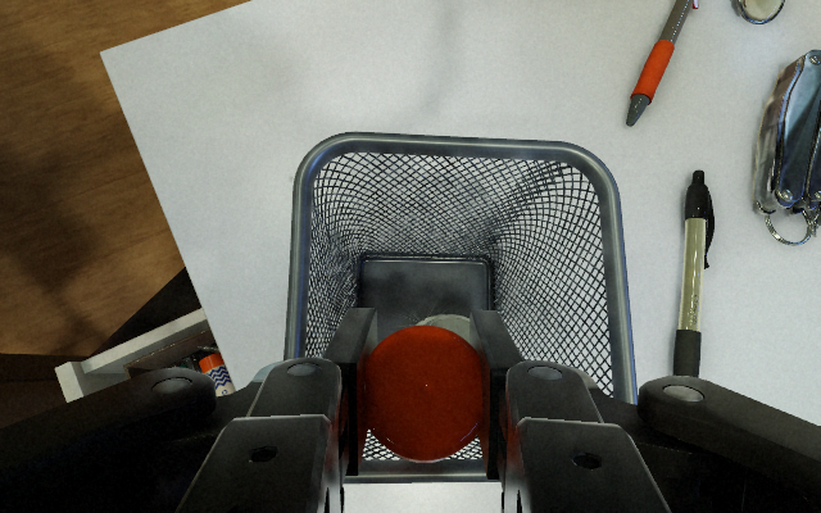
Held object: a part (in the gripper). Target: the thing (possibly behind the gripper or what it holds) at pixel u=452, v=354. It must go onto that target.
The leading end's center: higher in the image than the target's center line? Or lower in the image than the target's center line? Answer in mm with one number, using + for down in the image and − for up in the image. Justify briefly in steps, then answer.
Leading end at (423, 403), target at (452, 354)
Gap along the axis ≈ 20.9 mm
Pushed straight on, it lands at (416, 396)
Its miss has a component of 41.5 px down in the image
Scale that way ≈ 3.56 px/mm
Offset = 41.5 / 3.56 = 11.7 mm
So: +11.7
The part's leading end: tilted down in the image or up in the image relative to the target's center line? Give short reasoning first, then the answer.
Leading end at (423, 403)
20 mm back along its center line: (424, 391)
If it were straight, that would be at (434, 411)
The difference has a component of 20.2 px up in the image
At about 5.04 px/mm, that's 20.2 / 5.04 = 4.0 mm
Its tail end leans asin(4.0 / 20) = 12° that way, so its leading end points down in the image
So: Down
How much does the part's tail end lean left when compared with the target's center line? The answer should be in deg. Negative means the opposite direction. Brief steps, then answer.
Leading end at (423, 403)
20 mm back along its center line: (424, 391)
If it were straight, that would be at (434, 411)
The difference has a component of 9.2 px left
At about 4.83 px/mm, that's 9.2 / 4.83 = 1.9 mm
Its tail end leans asin(1.9 / 20) = 5° that way, so its leading end points right
So: +5
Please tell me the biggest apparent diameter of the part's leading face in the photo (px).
115 px
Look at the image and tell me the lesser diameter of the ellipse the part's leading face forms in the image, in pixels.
110 px
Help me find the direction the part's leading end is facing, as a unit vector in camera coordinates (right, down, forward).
[0.02, 0.39, 0.92]
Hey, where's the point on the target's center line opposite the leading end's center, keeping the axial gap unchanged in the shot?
(466, 354)
